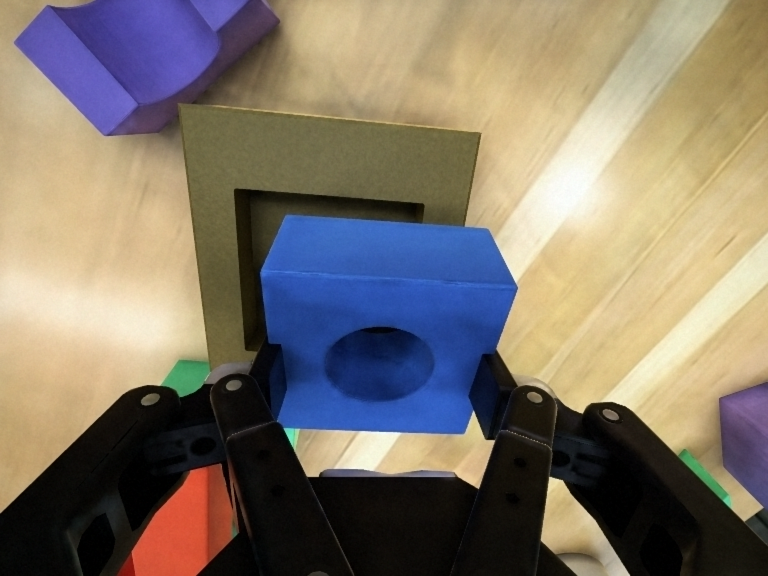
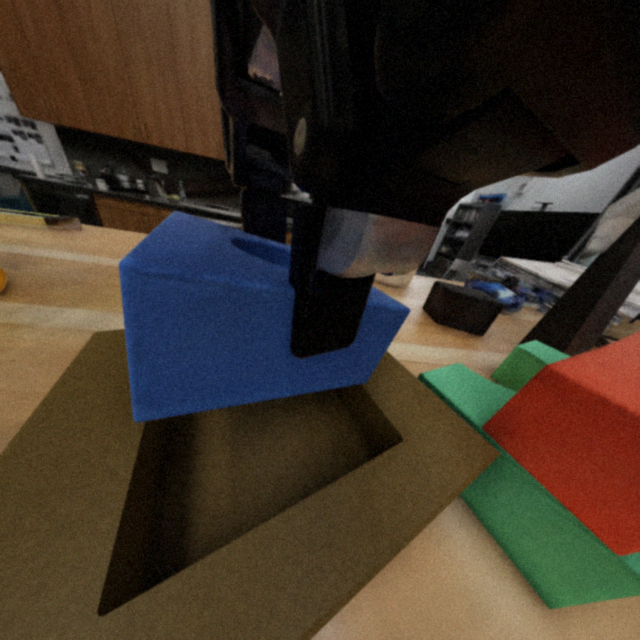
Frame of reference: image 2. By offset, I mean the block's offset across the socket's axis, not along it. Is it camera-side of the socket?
No.
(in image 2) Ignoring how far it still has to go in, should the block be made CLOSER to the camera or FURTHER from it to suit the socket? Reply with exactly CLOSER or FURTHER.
CLOSER
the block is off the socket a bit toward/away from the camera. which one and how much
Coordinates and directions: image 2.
away, 23.0 mm
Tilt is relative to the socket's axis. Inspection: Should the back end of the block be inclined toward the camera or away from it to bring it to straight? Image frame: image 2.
The back end should be inclined 3° toward the camera.
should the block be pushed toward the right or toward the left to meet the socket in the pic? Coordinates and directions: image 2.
toward the right
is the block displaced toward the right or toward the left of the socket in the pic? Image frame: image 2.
toward the left
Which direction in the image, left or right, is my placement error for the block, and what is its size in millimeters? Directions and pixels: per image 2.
Left, 2.9 mm
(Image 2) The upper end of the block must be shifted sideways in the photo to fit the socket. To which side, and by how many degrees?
Left, 12°
